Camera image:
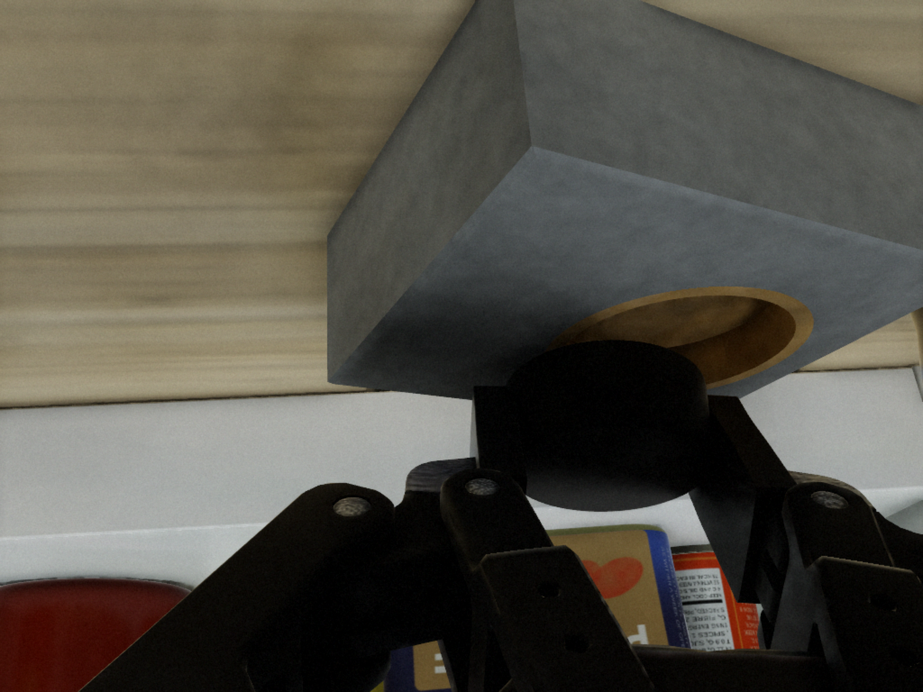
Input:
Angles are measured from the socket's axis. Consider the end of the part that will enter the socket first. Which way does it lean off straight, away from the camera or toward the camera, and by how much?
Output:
Away from the camera, 10°
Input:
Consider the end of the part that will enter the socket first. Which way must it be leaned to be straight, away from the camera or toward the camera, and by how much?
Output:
Toward the camera, 10°
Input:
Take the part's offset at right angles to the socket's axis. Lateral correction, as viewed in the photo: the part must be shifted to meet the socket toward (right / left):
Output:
Right
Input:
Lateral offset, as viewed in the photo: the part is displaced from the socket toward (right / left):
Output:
Left
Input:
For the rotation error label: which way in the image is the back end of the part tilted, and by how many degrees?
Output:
Left, 3°
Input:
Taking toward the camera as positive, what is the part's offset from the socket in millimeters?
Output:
-4.8 mm
